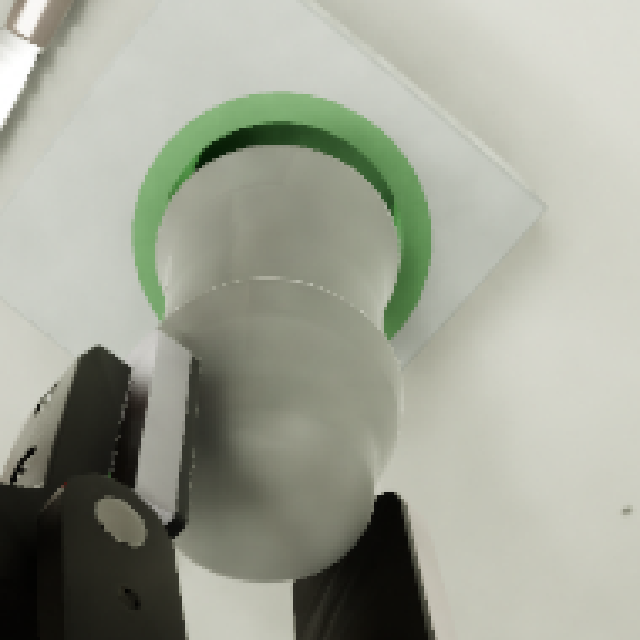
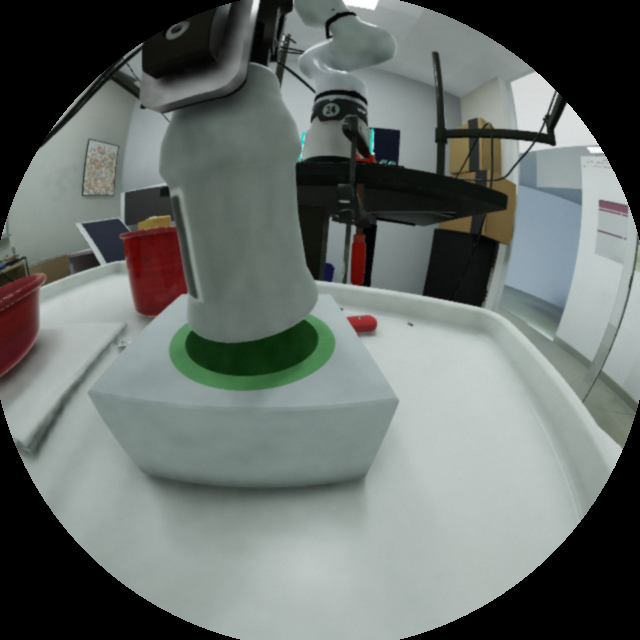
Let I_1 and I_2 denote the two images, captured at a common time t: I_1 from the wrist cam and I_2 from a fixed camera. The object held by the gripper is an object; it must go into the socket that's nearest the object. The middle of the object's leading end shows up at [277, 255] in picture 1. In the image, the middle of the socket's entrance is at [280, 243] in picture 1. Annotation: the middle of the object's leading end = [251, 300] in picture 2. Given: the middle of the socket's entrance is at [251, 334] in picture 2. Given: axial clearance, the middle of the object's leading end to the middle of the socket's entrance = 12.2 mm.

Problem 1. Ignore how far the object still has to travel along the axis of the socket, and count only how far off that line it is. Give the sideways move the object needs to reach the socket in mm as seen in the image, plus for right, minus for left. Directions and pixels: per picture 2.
-0.7 mm
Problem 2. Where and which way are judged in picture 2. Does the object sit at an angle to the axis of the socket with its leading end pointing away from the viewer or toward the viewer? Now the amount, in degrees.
8° away
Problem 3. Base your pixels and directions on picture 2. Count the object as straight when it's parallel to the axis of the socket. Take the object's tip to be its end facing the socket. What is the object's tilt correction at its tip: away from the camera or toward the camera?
The tip needs 8° toward the camera.
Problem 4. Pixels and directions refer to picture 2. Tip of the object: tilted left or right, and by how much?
Right by 9°
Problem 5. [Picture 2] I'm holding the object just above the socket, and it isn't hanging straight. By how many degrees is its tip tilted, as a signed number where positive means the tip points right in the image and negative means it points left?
9°
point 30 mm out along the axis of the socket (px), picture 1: [269, 287]
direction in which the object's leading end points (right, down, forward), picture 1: [0.09, -0.44, 0.89]
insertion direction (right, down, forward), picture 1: [0.14, -0.24, 0.96]
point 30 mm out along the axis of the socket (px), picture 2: [249, 247]
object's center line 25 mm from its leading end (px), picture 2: [238, 226]
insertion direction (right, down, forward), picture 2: [-0.08, 0.91, 0.40]
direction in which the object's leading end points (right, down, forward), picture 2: [0.03, 0.82, 0.57]
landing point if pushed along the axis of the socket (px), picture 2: [253, 333]
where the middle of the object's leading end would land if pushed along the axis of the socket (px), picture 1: [281, 239]
